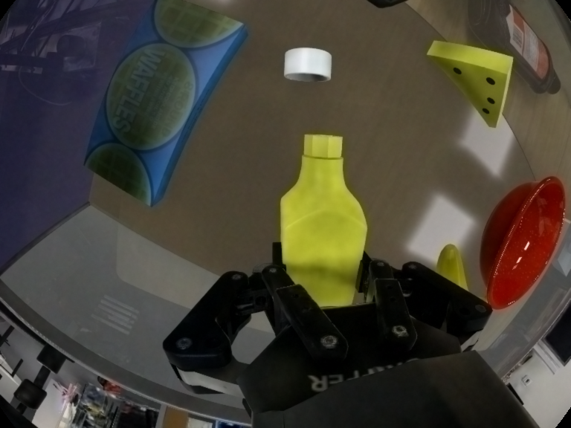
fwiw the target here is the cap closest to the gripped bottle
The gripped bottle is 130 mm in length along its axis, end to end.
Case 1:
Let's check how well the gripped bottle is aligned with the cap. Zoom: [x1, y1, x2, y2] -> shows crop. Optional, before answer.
[160, 0, 410, 250]
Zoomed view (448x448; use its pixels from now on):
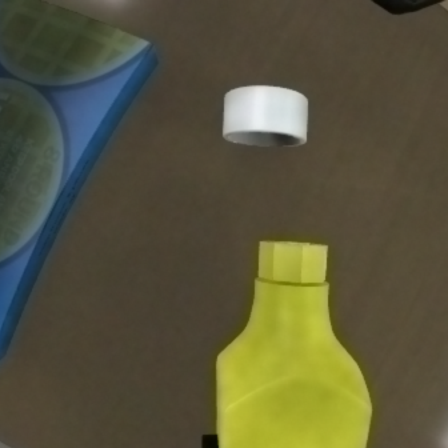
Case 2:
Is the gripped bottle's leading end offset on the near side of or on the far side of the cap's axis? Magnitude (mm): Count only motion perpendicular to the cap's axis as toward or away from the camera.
Unclear from this view: somewhere between 10 mm to the near side and 0 mm. I'd look again from closer, or from another side.
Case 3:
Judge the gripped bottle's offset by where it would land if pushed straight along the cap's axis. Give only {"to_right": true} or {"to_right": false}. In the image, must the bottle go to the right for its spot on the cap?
{"to_right": false}
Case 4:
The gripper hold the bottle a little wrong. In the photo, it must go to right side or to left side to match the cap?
Left side
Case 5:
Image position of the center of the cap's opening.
(264, 139)
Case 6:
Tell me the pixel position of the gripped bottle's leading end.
(294, 242)
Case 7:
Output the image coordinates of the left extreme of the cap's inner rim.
(228, 138)
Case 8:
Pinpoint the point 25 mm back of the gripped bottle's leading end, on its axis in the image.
(290, 319)
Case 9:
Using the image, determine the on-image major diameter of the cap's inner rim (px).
73
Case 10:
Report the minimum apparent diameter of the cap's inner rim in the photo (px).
13
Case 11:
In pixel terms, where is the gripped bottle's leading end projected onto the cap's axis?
(260, 240)
